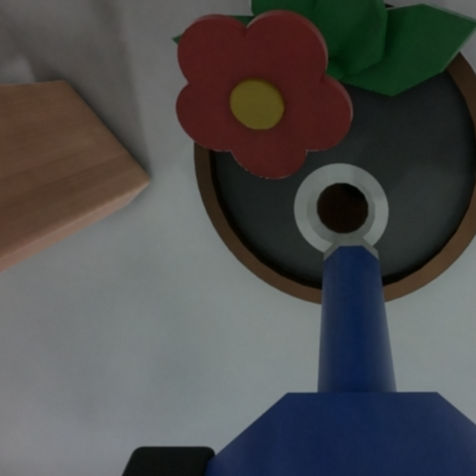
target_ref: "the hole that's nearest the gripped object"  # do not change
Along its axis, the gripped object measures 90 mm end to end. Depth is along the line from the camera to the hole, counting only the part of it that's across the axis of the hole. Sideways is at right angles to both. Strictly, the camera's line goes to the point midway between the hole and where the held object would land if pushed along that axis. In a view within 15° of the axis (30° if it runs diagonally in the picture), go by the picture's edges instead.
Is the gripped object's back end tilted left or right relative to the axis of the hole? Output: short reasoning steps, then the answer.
Leading end at x=350, y=255
50 mm back along its center line: x=357, y=419
If it were straight, that would be at x=285, y=387
The difference has a component of 79.5 px right
At about 8.13 px/mm, that's 79.5 / 8.13 = 9.8 mm
Its back end leans asin(9.8 / 50) = 11° that way, so its leading end points left
So: right
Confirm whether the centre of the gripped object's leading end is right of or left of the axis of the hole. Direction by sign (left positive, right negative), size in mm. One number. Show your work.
Leading end at x=350, y=255, hole at x=340, y=211
Gap along the axis ≈ 25.3 mm
Pushed straight in, it lands at x=368, y=219
Its miss has a component of 28.2 px right
Scale that way ≈ 4.34 px/mm
Offset = 28.2 / 4.34 = 6.5 mm
So: -6.5
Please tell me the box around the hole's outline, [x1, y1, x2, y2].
[308, 179, 372, 242]
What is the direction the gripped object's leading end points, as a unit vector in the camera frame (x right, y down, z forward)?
[0.07, -0.47, 0.88]
